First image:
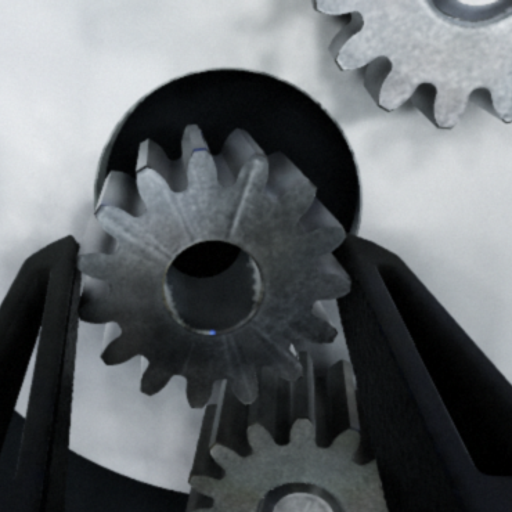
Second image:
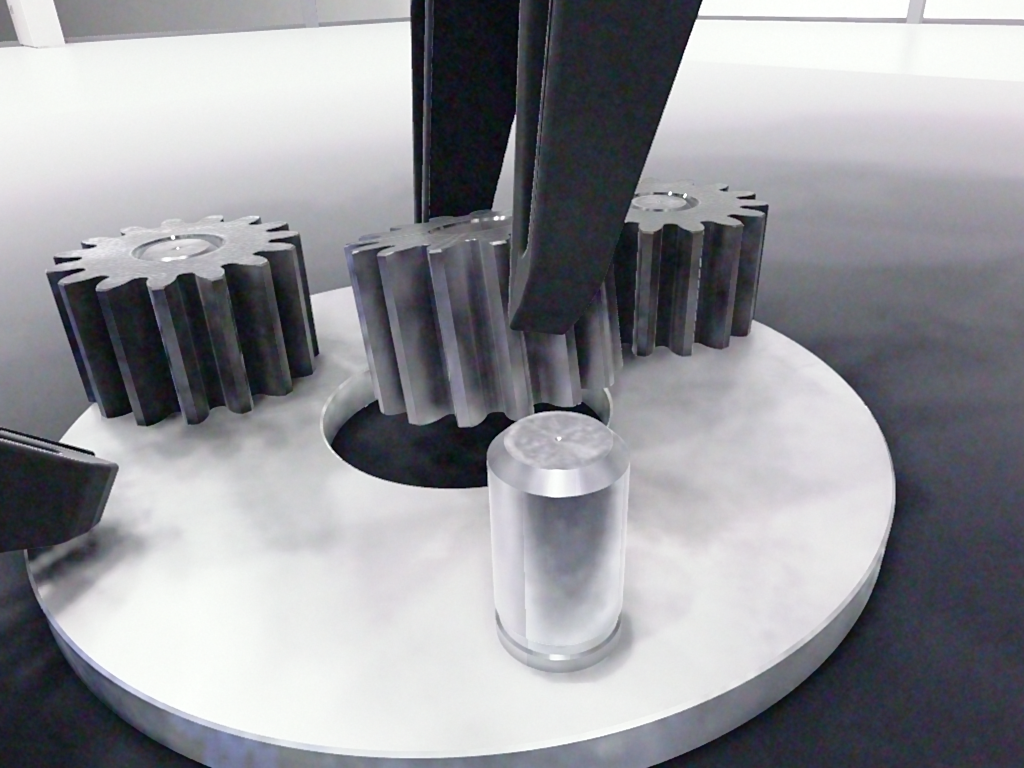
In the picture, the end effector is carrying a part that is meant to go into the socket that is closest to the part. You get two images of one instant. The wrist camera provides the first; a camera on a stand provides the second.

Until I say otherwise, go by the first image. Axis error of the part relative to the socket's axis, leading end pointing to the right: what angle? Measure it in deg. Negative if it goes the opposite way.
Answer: -9

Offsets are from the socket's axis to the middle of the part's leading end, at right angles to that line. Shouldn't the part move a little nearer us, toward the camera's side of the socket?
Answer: Yes

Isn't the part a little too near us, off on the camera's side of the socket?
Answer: No

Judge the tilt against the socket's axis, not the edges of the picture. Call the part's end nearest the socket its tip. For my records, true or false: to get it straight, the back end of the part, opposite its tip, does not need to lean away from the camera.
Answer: False

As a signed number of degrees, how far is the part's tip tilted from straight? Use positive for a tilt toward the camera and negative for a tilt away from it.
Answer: -5°
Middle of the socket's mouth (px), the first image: (223, 207)
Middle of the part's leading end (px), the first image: (202, 239)
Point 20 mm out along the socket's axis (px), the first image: (211, 240)
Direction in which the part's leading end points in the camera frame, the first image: [0.02, -0.36, 0.93]
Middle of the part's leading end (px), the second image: (498, 378)
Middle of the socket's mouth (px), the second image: (467, 403)
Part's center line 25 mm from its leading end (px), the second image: (476, 232)
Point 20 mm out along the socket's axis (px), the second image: (460, 297)
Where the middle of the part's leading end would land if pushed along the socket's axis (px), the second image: (499, 405)
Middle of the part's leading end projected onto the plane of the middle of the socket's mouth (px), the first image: (205, 231)

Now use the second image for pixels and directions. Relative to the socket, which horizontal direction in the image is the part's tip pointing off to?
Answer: Right

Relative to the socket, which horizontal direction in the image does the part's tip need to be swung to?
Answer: Left
